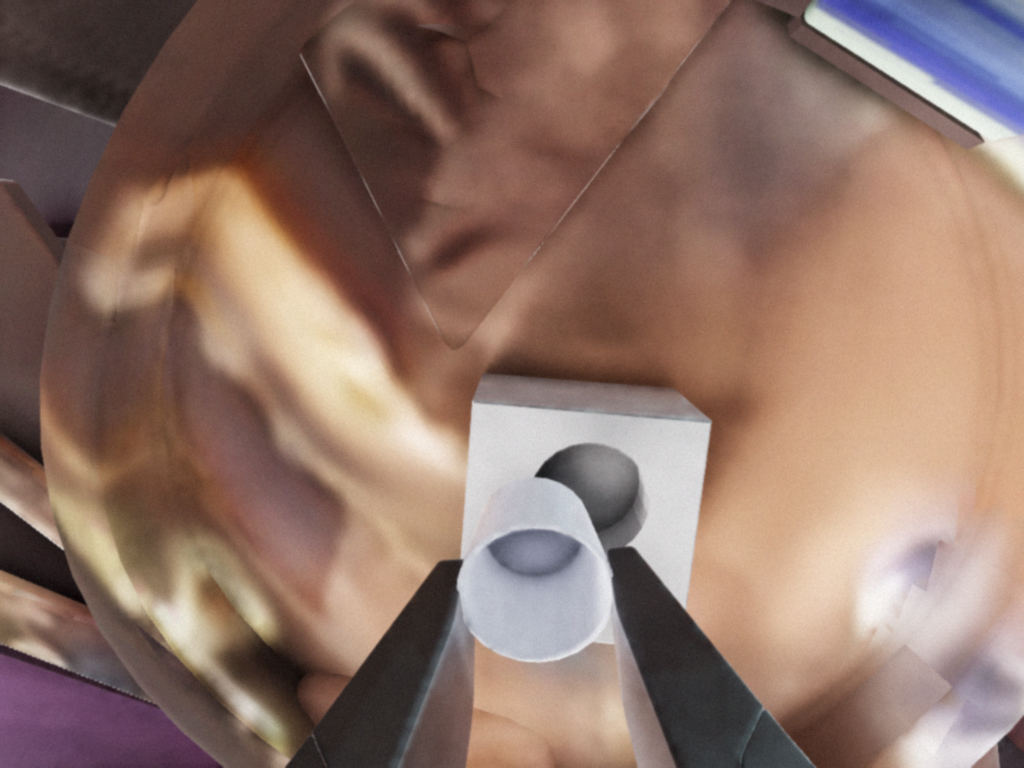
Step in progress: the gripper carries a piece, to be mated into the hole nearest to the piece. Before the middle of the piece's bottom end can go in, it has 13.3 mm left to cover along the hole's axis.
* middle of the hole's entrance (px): (589, 501)
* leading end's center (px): (534, 527)
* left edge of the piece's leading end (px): (478, 534)
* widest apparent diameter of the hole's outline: 121 px
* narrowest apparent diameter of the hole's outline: 115 px
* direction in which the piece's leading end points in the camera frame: [0.02, -0.28, 0.96]
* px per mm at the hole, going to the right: 5.5
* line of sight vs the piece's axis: 28 degrees
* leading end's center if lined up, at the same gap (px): (596, 528)
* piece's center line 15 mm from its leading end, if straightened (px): (535, 566)

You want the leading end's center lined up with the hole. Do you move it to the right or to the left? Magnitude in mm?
right, 10 mm

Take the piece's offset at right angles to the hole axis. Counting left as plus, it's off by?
10 mm

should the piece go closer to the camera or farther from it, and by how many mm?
farther from the camera, 2 mm

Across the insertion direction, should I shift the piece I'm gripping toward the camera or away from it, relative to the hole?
I should shift it away from the camera.

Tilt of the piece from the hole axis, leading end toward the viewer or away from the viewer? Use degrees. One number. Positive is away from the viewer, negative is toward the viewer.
-7
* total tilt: 7 degrees
